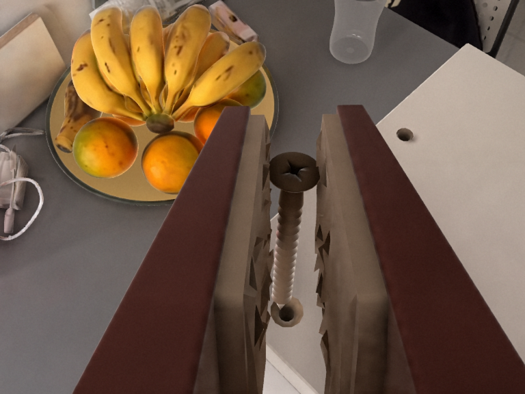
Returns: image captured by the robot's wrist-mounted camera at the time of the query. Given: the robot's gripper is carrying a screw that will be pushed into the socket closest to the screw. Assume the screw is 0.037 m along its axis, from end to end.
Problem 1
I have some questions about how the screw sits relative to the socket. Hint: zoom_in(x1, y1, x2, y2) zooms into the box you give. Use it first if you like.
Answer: zoom_in(130, 144, 380, 394)
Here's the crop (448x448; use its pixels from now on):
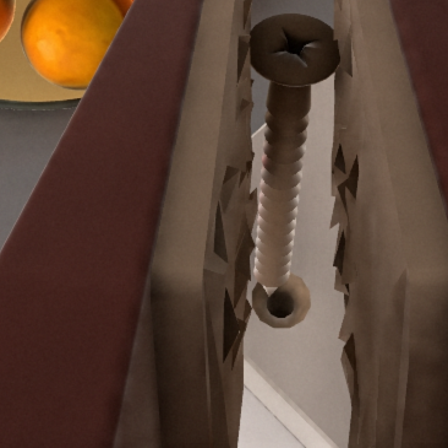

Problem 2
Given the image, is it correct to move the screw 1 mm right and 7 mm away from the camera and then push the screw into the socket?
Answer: Not yet. Tilt the screw's top 12 deg toward the camera, pivoting on its leading end. Then make that move, and push it straight in.

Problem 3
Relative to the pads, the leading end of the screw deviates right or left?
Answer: left

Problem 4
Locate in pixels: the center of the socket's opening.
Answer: (281,299)

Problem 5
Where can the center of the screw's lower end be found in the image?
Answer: (269,296)

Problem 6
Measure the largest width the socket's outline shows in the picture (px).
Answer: 51 px

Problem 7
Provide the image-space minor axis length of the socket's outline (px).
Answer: 48 px

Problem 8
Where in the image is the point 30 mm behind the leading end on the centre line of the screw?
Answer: (288,104)

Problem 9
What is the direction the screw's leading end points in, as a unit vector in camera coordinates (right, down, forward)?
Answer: [-0.02, 0.67, 0.74]

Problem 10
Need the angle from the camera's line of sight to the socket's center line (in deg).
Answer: 18 deg

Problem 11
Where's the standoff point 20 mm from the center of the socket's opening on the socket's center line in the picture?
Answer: (288,243)

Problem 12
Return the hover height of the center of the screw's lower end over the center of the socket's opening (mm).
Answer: 23 mm

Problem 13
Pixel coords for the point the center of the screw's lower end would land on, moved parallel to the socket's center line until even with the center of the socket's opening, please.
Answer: (264,352)
